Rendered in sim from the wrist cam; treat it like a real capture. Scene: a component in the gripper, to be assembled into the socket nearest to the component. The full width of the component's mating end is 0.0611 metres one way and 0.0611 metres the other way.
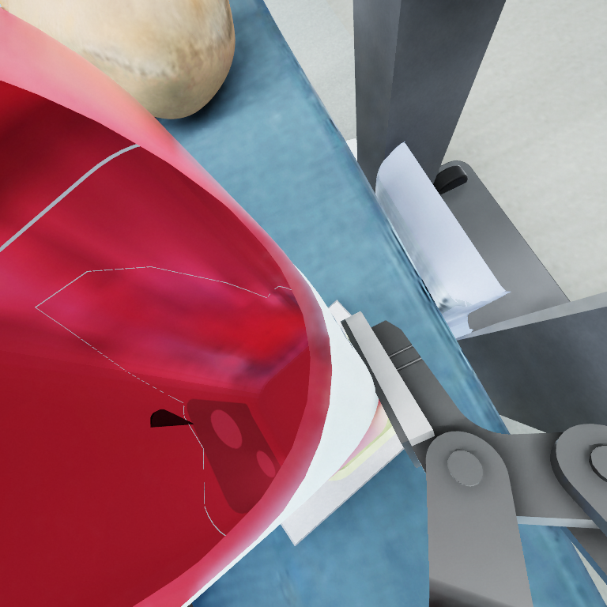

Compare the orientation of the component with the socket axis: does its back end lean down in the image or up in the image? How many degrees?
10.1° up

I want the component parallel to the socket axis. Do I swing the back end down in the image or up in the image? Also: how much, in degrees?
10.1° down

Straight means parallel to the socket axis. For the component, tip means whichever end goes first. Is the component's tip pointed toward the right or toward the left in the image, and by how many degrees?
Toward the right, 6.3°

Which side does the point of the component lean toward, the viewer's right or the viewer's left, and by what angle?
The viewer's right, 6.3°

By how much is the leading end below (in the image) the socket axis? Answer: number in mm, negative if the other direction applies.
-1

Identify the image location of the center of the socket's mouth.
[331, 401]

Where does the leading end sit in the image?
[319, 403]

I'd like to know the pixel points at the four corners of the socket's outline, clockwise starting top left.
[261, 394], [334, 327], [410, 410], [327, 484]

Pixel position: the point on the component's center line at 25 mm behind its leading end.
[305, 401]

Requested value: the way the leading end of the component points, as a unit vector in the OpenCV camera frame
[0.31, 0.37, 0.88]

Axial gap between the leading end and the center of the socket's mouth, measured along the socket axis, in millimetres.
Unclear from nearly end-on: about 8 to 26 mm. A look from the side would help.

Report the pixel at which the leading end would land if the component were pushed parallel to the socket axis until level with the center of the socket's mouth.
[322, 400]

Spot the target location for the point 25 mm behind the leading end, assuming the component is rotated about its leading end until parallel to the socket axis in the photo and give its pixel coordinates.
[311, 411]
